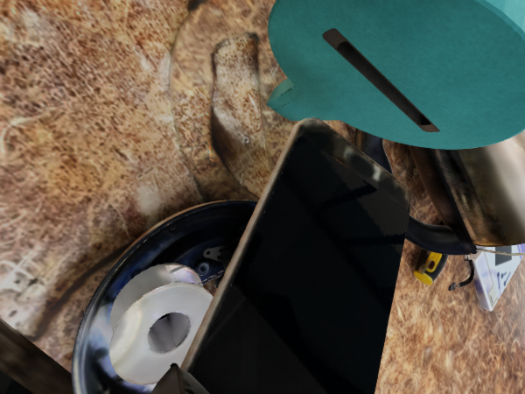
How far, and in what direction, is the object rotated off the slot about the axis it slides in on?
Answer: 3 degrees counterclockwise
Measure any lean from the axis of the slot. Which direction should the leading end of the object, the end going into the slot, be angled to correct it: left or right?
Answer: right
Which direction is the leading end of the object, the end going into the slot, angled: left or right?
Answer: left
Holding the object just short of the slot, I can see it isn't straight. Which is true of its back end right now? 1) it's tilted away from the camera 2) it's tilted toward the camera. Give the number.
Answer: 2
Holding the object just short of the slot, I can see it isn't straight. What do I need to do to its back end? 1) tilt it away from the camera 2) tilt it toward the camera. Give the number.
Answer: 1
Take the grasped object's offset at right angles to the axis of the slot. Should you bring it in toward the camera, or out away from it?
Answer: Out away from it
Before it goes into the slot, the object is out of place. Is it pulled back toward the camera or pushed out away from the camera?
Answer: Pulled back
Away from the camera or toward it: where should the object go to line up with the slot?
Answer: Away from it
